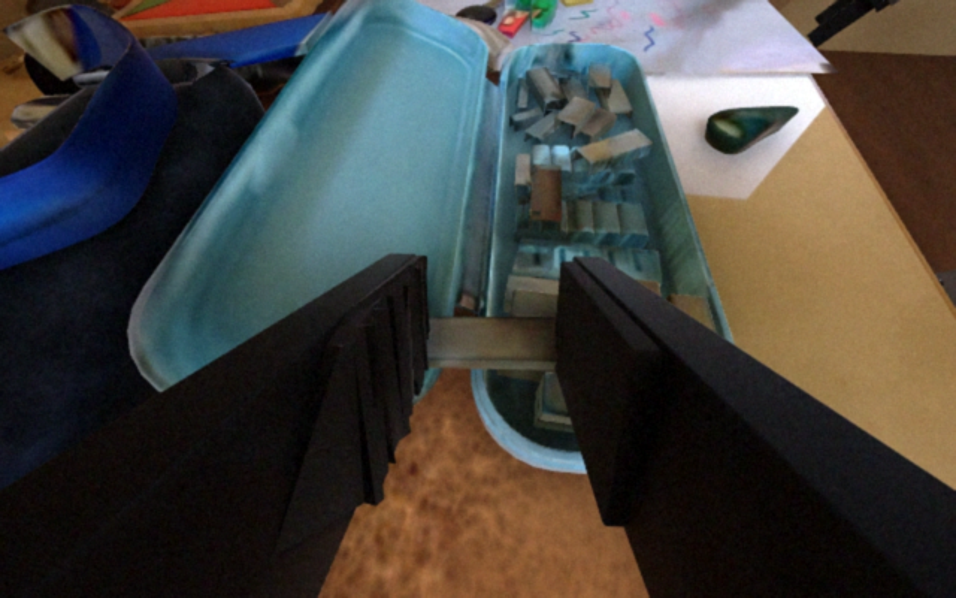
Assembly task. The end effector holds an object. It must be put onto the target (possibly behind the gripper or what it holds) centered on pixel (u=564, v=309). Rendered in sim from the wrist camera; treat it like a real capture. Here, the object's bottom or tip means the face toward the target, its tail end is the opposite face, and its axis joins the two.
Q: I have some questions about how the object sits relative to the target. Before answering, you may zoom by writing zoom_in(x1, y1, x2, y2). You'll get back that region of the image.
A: zoom_in(200, 98, 700, 598)
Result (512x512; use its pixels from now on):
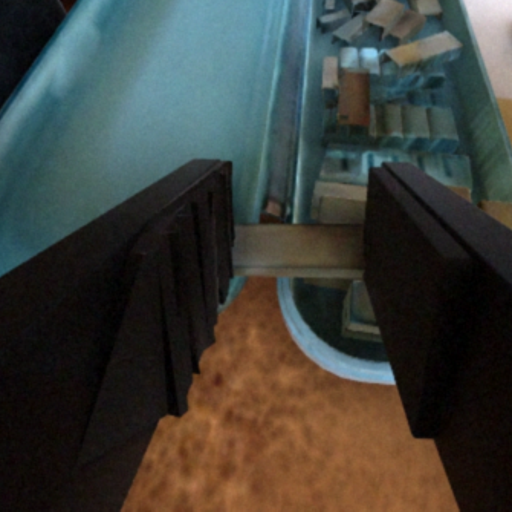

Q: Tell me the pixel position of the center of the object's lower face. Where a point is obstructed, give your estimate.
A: [297, 255]

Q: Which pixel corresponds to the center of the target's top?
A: [372, 216]

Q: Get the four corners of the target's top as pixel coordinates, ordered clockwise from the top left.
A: [319, 193], [428, 207], [429, 242], [314, 225]

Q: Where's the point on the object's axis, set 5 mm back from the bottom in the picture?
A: [298, 247]

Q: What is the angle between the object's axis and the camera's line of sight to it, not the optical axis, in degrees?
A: 22

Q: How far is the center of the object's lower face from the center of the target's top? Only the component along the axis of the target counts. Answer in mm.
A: 7.3 mm

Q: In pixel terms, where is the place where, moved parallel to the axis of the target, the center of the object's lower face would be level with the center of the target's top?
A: [297, 265]

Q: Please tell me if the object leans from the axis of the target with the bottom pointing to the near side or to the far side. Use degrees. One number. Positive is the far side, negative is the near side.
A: 0

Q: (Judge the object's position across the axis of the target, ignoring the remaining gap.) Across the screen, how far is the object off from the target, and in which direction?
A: 17.7 mm to the left

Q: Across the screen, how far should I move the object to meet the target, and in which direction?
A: 17.7 mm to the right

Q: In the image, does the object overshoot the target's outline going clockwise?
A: No.

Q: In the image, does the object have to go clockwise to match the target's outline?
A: Yes.

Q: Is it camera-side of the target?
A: Yes.

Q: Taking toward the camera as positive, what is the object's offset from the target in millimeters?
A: 20.8 mm
